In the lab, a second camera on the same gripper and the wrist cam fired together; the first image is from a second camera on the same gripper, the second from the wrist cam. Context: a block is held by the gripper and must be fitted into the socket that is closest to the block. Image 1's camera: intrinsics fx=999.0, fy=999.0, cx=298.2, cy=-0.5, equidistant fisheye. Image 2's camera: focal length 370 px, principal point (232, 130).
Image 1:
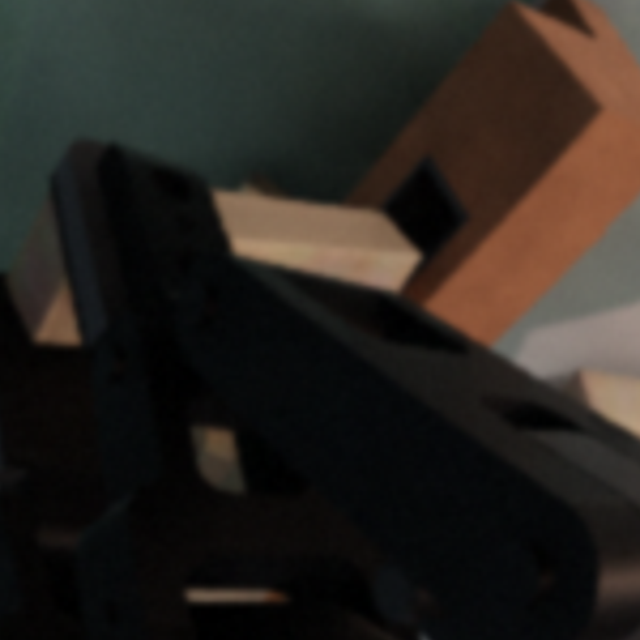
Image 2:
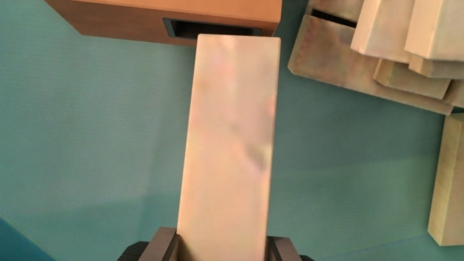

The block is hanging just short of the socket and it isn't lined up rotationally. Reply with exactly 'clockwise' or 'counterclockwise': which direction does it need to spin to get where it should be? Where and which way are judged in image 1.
clockwise

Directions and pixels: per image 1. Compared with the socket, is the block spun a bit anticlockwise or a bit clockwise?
anticlockwise

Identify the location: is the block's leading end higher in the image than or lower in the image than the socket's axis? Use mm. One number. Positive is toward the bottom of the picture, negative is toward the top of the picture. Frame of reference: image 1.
+10

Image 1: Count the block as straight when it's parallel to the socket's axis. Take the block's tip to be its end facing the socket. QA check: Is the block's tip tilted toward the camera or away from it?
The tip is tilted 4° away from the camera.

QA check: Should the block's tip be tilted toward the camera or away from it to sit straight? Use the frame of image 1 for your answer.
The tip should be tilted 4° toward the camera.

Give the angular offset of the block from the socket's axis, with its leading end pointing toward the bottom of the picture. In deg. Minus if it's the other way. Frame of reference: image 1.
-3

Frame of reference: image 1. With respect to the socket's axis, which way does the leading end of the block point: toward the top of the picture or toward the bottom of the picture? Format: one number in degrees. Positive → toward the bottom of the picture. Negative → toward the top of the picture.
-3

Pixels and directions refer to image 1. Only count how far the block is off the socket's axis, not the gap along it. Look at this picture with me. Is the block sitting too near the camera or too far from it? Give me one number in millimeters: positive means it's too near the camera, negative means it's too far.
-3 mm
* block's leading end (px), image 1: (371, 280)
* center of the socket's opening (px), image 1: (402, 235)
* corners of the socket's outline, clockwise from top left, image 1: (424, 164), (460, 220), (381, 305), (350, 249)
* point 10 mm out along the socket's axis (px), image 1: (368, 229)
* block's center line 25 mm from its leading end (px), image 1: (281, 275)
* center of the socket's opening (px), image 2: (212, 32)
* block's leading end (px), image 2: (240, 44)
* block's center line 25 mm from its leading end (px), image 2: (233, 122)
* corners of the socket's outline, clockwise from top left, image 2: (170, 19), (255, 28), (249, 44), (175, 36)
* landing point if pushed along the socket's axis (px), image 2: (241, 31)
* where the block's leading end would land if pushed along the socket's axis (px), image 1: (385, 282)

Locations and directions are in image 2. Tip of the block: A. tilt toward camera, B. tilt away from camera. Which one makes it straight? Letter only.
A

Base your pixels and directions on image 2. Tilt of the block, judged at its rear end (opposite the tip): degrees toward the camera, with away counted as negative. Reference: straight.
5°

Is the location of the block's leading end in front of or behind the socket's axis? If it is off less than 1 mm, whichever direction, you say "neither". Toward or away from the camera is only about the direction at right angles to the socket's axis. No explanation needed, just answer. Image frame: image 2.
in front
